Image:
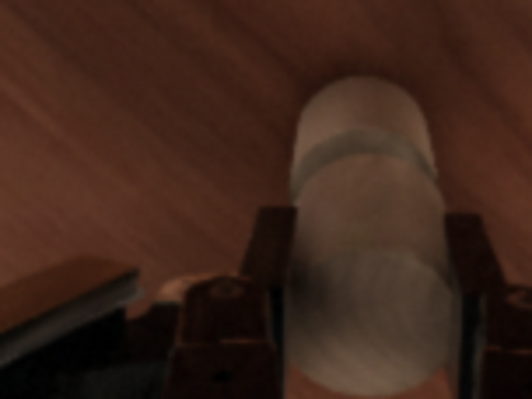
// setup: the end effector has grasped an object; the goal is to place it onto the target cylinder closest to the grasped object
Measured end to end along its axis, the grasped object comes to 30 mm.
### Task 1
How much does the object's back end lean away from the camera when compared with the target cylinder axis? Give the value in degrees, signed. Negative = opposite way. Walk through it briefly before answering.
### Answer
If it were straight, the object would be seen about 29° from end-on
It's seen about 32° from end-on
Its back end leans 32 - 29 = 3° away from the camera, so its leading end points toward the camera
So: 3
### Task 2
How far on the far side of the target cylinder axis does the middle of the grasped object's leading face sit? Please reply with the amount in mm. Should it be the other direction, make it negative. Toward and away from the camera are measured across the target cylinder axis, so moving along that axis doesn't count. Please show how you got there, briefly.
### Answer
Leading end at (370, 220), target cylinder at (364, 197)
Gap along the axis ≈ 4.3 mm
Pushed straight on, it lands at (369, 209)
Its miss has a component of 11.4 px away from the camera
Scale that way ≈ 4.71 px/mm
Offset = 11.4 / 4.71 = 2.4 mm
So: 2.4
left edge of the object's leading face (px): (294, 221)
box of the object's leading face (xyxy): [294, 153, 446, 283]
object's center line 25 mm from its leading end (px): (370, 304)
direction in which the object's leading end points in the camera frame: [0.03, -0.34, 0.94]
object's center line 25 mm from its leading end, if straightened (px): (373, 296)
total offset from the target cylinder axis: 2.6 mm
